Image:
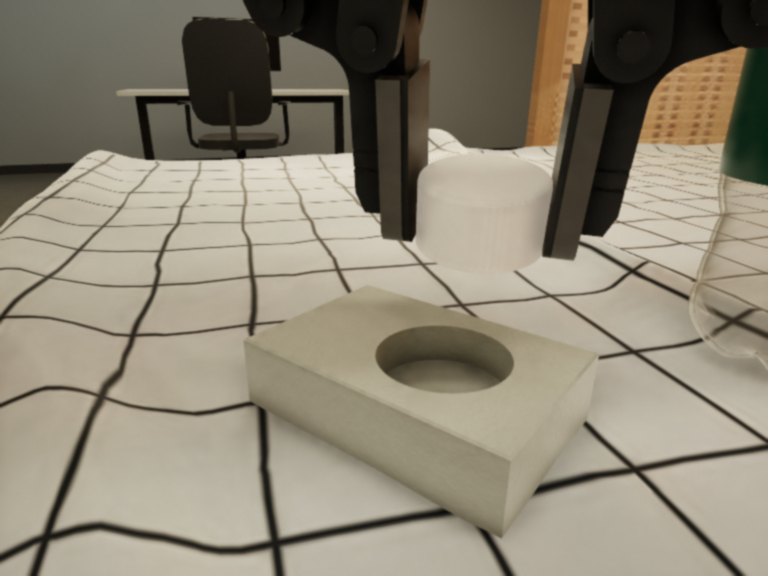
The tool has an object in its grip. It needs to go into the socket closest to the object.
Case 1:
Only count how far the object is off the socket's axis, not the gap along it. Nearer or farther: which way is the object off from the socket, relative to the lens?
Farther
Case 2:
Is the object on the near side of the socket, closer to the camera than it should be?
No
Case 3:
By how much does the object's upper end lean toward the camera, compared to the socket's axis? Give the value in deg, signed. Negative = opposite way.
12
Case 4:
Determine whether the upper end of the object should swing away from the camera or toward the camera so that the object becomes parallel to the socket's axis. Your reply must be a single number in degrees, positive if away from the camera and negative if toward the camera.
12
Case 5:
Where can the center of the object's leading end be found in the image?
[478, 240]
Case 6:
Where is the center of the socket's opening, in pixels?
[443, 355]
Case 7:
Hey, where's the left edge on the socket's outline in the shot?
[376, 349]
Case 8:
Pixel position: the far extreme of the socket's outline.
[447, 326]
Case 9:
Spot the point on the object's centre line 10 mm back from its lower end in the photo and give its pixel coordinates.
[482, 203]
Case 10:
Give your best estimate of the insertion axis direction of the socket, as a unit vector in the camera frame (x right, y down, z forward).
[-0.01, 0.93, 0.37]
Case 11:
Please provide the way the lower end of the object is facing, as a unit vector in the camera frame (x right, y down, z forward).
[0.02, 0.83, 0.56]
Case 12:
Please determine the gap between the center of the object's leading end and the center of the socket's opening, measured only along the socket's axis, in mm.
23.6
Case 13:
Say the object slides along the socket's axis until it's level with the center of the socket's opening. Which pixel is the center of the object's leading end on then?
[472, 326]
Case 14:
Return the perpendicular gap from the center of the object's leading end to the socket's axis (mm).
18.2
